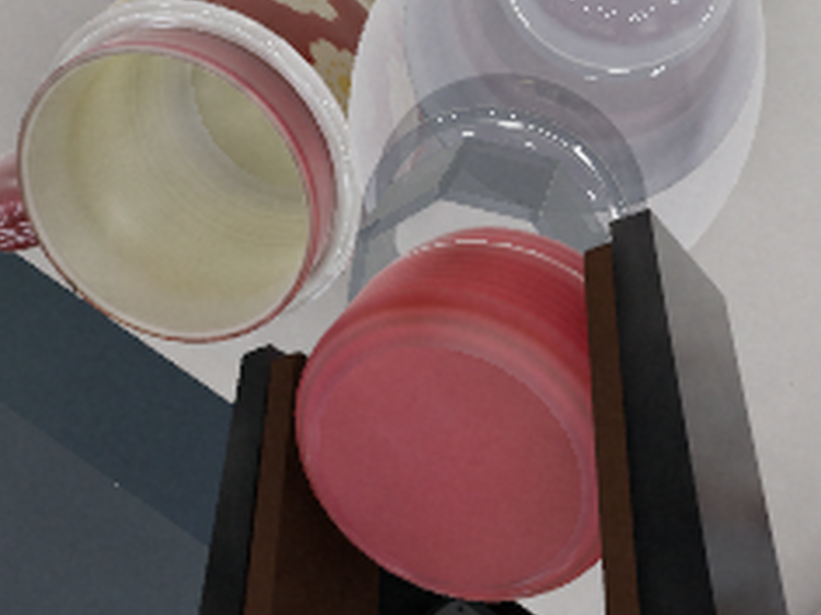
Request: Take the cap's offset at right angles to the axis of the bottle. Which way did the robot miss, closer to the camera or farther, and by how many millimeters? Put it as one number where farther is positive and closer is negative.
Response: +2.1 mm
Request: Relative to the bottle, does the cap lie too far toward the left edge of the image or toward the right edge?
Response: It lies too far toward the right edge.
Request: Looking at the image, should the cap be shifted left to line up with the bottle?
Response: Yes
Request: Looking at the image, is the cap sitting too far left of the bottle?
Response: No
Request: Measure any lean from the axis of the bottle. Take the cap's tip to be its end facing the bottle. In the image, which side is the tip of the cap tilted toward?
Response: Right
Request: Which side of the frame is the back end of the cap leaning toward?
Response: Left
